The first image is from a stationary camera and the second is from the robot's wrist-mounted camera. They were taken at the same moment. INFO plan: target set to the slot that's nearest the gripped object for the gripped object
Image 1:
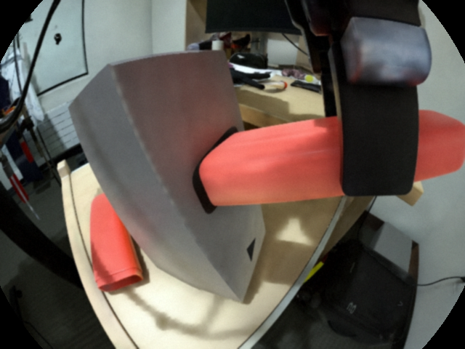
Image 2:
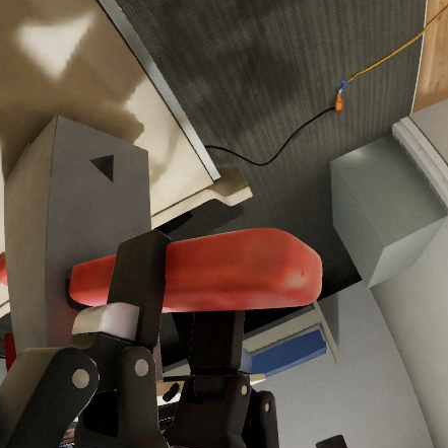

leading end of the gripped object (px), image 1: (228, 163)
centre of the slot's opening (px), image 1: (224, 163)
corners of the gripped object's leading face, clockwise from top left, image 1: (194, 164), (237, 129), (247, 162), (214, 212)
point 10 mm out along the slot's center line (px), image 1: (245, 163)
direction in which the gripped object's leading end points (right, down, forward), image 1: [-0.89, 0.11, 0.44]
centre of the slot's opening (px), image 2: (106, 290)
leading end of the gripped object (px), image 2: (108, 290)
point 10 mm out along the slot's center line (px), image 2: (118, 286)
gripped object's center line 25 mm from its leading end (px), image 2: (138, 286)
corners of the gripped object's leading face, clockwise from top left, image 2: (73, 260), (145, 280), (141, 316), (66, 301)
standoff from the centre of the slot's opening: 2.0 mm
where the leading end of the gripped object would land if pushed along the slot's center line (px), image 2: (106, 290)
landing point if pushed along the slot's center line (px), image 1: (224, 163)
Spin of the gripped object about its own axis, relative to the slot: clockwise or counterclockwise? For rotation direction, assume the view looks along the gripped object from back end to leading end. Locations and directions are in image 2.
clockwise
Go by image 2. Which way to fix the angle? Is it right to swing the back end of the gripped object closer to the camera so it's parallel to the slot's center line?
no
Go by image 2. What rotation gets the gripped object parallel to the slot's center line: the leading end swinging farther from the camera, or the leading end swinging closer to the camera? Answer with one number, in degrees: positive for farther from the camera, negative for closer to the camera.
-5
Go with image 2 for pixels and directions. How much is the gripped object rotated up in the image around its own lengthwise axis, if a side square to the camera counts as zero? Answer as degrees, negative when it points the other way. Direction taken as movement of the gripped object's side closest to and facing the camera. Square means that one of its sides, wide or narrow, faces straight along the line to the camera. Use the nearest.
17
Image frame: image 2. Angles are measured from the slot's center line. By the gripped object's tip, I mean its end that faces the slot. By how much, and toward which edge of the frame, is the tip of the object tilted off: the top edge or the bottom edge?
5° toward the top edge
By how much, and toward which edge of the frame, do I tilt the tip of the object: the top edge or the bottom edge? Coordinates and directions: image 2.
5° toward the bottom edge
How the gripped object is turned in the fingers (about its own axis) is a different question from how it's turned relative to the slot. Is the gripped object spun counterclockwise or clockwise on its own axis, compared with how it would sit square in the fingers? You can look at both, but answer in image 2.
counterclockwise
